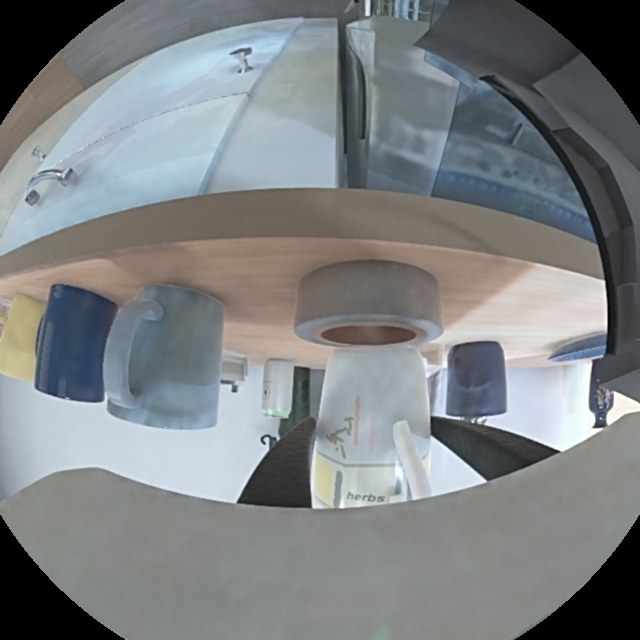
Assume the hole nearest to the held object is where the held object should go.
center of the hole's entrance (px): [368, 337]
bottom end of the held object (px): [375, 347]
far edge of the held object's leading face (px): [375, 346]
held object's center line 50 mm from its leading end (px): [373, 433]
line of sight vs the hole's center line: 78 deg
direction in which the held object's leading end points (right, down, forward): [0.00, -1.00, 0.07]
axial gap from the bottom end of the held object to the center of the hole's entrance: 7.7 mm
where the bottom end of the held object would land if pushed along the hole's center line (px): [375, 334]
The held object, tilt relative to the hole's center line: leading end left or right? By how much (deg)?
0 deg
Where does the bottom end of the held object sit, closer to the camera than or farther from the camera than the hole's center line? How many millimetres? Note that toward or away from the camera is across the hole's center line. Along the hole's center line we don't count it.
Hard to tell from this view: somewhere between 10.0 mm closer and 2.0 mm farther. I'd look again from closer, or from another side.
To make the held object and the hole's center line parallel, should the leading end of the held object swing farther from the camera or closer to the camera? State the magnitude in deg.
farther, 12 deg
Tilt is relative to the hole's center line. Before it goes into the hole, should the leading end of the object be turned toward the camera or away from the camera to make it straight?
away
